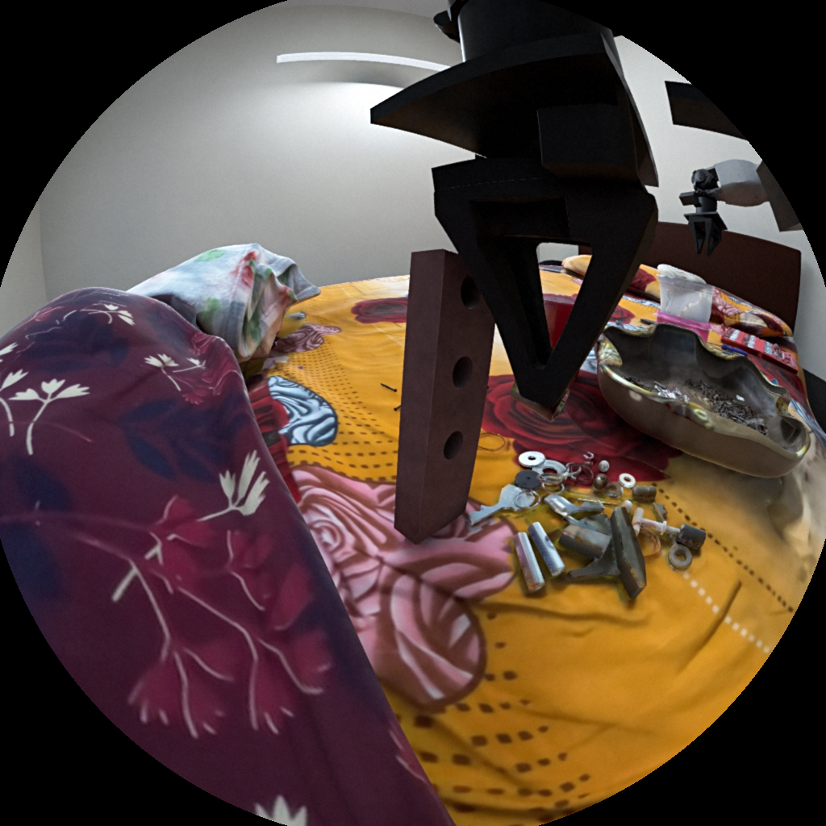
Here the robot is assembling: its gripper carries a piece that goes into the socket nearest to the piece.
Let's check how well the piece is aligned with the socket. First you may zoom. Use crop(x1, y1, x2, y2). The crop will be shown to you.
crop(420, 300, 600, 480)
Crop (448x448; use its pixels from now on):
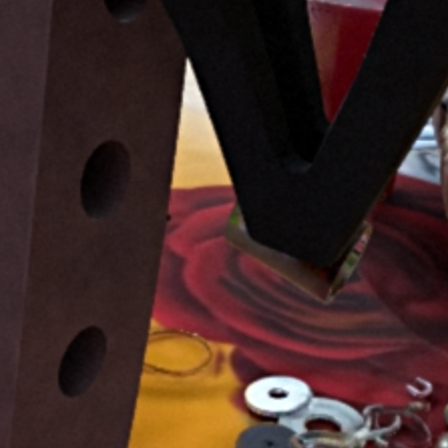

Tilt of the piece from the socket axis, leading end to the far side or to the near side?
near side

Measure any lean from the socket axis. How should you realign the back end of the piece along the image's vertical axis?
Tilt it up

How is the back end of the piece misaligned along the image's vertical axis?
Tilted down

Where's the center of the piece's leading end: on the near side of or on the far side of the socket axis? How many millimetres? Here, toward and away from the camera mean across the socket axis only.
near side, 1 mm

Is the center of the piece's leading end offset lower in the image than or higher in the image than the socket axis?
higher
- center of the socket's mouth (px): (106, 180)
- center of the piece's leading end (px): (248, 204)
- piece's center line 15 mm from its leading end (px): (323, 249)
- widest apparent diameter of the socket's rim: 83 px
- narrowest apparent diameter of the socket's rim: 47 px
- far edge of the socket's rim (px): (128, 186)
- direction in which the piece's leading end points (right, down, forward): [-0.69, -0.52, 0.51]
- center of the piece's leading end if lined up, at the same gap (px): (246, 219)
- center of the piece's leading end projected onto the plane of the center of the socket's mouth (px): (107, 167)
